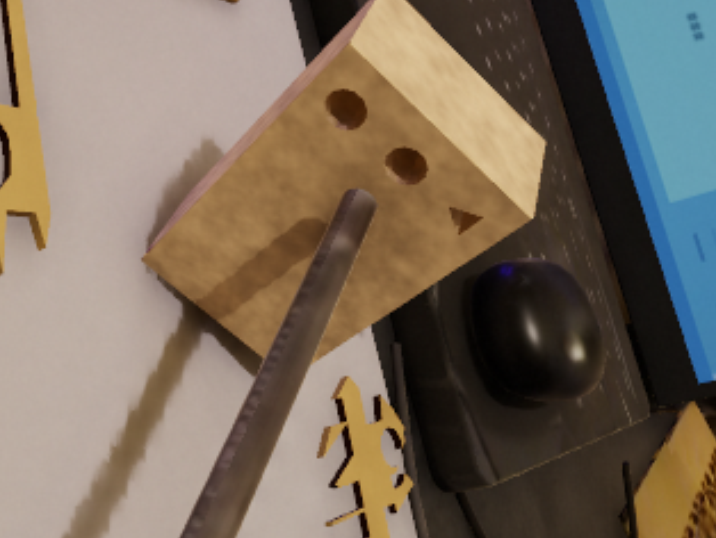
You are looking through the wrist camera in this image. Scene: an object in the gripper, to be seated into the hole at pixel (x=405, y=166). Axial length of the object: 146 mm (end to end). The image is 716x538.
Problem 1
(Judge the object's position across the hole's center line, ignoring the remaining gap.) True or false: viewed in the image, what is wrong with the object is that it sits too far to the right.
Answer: False
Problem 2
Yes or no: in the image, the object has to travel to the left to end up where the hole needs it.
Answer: No
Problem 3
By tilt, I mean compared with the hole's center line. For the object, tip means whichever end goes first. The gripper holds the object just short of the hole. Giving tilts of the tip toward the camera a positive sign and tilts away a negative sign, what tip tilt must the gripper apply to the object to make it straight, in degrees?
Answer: -8°
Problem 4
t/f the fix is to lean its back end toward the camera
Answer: true
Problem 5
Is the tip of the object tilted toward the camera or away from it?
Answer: toward
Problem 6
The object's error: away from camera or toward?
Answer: Away from the camera.
